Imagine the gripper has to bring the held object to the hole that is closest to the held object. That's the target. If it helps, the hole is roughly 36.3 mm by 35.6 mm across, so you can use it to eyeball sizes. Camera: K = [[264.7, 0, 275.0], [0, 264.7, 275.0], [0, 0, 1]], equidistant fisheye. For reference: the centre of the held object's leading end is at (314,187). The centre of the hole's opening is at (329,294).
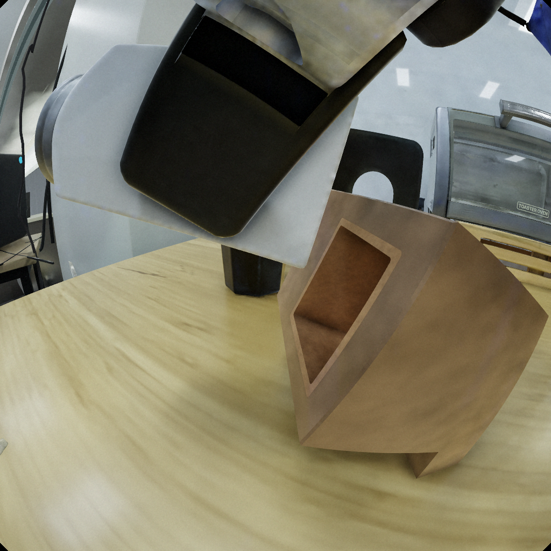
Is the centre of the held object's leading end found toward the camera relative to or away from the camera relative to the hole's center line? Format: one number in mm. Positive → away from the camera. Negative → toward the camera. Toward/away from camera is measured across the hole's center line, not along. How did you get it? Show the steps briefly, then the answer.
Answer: Leading end at (314,187), hole at (329,294)
Gap along the axis ≈ 18.1 mm
Pushed straight in, it lands at (377,221)
Its miss has a component of 12.2 px toward the camera
Scale that way ≈ 1.65 px/mm
Offset = 12.2 / 1.65 = 7.4 mm
=> -7.4
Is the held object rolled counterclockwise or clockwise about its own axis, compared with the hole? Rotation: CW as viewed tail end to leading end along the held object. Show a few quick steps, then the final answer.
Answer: Across its leading end, its midline runs from (291,256) to (334,124)
Matched to the hole, that would run from (290,254) to (337,121)
So it's rolled about 9° counterclockwise
=> counterclockwise
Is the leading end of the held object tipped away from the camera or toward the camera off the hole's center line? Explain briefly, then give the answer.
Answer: Leading end at (314,187)
50 mm back along its center line: (118,135)
If it were straight, that would be at (122,112)
The difference has a component of 5.0 px away from the camera
At about 1.99 px/mm, that's 5.0 / 1.99 = 2.5 mm
Its tail end leans asin(2.5 / 50) = 3° that way, so its leading end points toward the camera
=> toward
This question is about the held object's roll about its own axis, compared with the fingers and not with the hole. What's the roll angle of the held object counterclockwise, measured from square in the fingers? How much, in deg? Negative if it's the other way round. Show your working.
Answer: Across its leading end, its midline runs from (291,256) to (334,124)
Square in the fingers, that would run from (289,241) to (343,120)
So it's rolled about 34° counterclockwise
=> 34
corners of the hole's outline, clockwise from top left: (340,224), (391,258), (310,385), (293,313)
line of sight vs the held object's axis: 80°
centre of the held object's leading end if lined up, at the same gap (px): (270,269)
